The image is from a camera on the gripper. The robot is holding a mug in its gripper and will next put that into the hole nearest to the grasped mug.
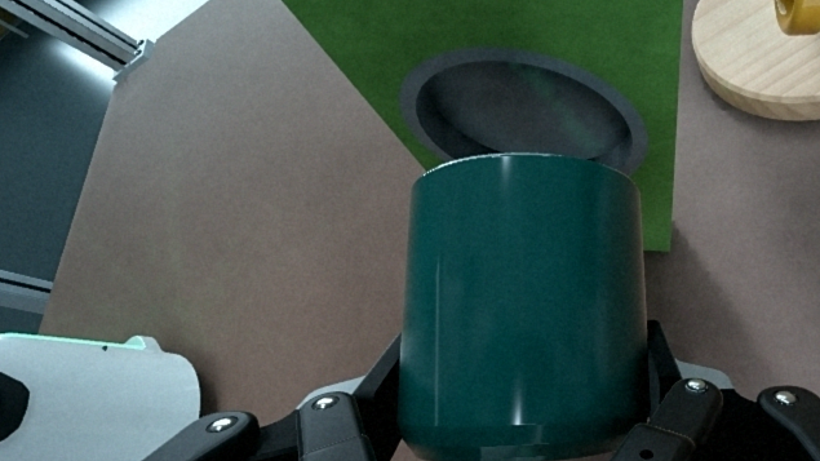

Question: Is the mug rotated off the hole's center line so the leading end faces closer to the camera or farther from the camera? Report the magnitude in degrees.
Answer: 5° closer
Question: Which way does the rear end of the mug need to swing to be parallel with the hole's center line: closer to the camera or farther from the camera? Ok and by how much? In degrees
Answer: 5° closer
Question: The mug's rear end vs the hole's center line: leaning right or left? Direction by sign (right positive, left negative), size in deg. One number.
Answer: +10
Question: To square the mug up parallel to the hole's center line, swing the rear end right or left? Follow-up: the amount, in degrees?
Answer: 10° left
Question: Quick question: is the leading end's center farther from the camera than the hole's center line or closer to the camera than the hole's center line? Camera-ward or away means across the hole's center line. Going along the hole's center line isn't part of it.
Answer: Closer
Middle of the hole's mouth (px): (526, 137)
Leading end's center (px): (529, 199)
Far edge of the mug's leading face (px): (520, 229)
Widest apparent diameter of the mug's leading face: 228 px
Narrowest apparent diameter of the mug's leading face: 78 px
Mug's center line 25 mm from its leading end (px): (528, 274)
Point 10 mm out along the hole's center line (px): (521, 160)
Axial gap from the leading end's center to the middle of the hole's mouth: 27 mm
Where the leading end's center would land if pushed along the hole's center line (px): (542, 131)
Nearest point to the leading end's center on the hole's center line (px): (512, 203)
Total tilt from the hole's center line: 11°
